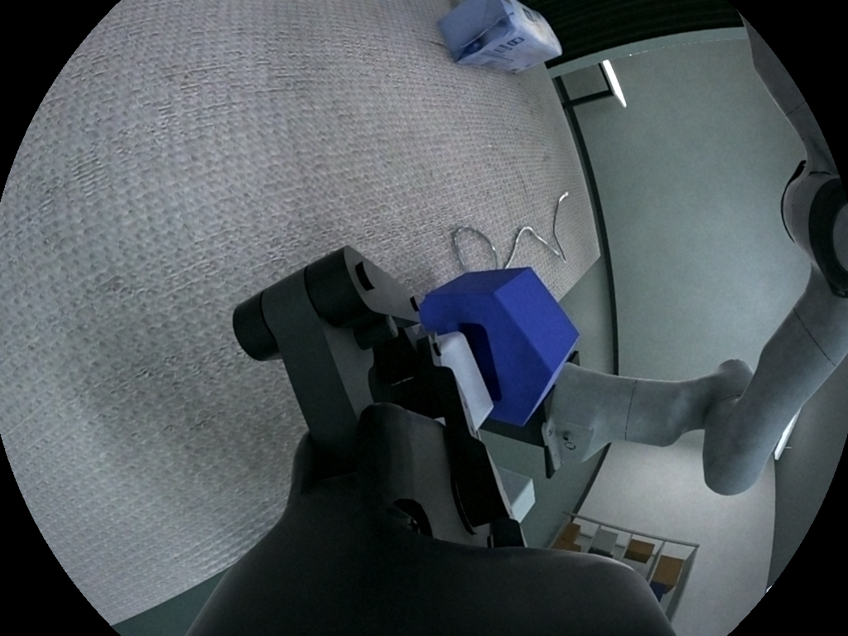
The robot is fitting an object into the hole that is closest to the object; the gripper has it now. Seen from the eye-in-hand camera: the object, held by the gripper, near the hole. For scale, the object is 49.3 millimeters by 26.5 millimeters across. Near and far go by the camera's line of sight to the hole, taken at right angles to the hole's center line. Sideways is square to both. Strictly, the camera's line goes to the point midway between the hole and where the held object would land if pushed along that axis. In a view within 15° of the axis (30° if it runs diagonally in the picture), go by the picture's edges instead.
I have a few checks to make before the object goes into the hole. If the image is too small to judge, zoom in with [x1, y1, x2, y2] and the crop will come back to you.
[410, 300, 540, 430]
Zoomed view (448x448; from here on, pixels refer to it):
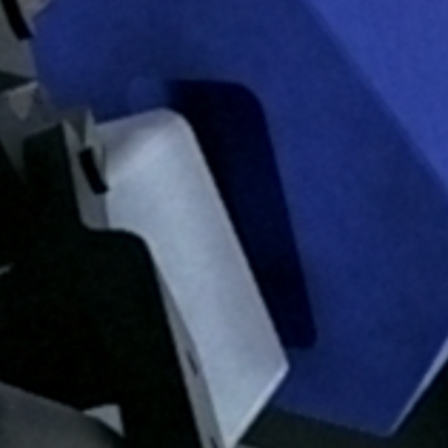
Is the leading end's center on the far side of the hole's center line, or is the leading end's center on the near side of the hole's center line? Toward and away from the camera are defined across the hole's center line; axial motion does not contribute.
far side
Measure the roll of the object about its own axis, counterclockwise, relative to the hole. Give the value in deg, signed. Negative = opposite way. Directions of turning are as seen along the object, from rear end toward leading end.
11
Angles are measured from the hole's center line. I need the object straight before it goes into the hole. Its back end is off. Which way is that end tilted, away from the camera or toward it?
Toward the camera.
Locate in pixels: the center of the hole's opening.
(223, 217)
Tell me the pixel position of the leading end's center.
(172, 259)
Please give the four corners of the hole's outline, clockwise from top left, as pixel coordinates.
(120, 76), (256, 82), (321, 354), (195, 324)
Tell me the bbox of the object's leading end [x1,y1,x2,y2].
[50, 103, 295, 388]
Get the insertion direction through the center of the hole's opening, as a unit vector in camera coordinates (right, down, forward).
[0.68, -0.42, 0.60]
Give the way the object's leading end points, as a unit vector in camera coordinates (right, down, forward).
[0.57, -0.36, 0.74]
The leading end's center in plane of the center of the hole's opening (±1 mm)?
no
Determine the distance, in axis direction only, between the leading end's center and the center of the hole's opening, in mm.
11
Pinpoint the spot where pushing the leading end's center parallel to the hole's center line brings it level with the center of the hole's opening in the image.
(214, 222)
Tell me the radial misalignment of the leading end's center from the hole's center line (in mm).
3
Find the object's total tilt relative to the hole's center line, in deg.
11
